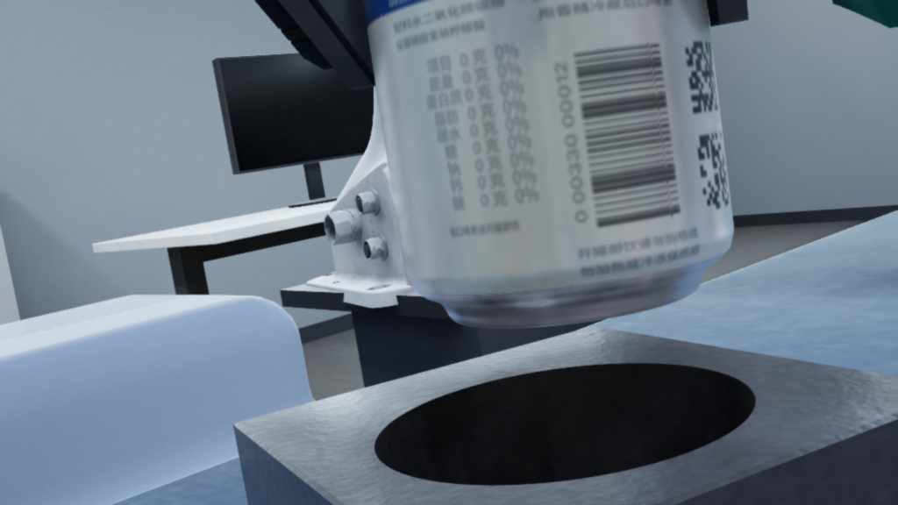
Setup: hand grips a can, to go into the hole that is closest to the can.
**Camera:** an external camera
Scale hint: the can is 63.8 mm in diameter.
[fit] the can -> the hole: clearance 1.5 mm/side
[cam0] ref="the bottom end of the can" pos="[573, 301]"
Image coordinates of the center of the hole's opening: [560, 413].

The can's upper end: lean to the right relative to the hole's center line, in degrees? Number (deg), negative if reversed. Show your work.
Bottom at [573, 301]
50 mm back along its center line: [537, 46]
If it were straight, that would be at [535, 47]
The difference has a component of 2.7 px to the right
At about 5.25 px/mm, that's 2.7 / 5.25 = 0.5 mm
Its upper end leans asin(0.5 / 50) = 1° that way, so its bottom points to the left
So: 1

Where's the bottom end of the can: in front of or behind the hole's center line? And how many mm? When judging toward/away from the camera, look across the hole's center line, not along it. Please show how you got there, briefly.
Bottom at [573, 301], hole at [560, 413]
Gap along the axis ≈ 16.0 mm
Pushed straight in, it lands at [584, 380]
Its miss has a component of 30.2 px away from the viewer
Scale that way ≈ 1.44 px/mm
Offset = 30.2 / 1.44 = 21.0 mm
So: 21.0 mm behind
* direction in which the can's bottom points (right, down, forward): [0.15, 0.98, 0.10]
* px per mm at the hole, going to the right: 5.6
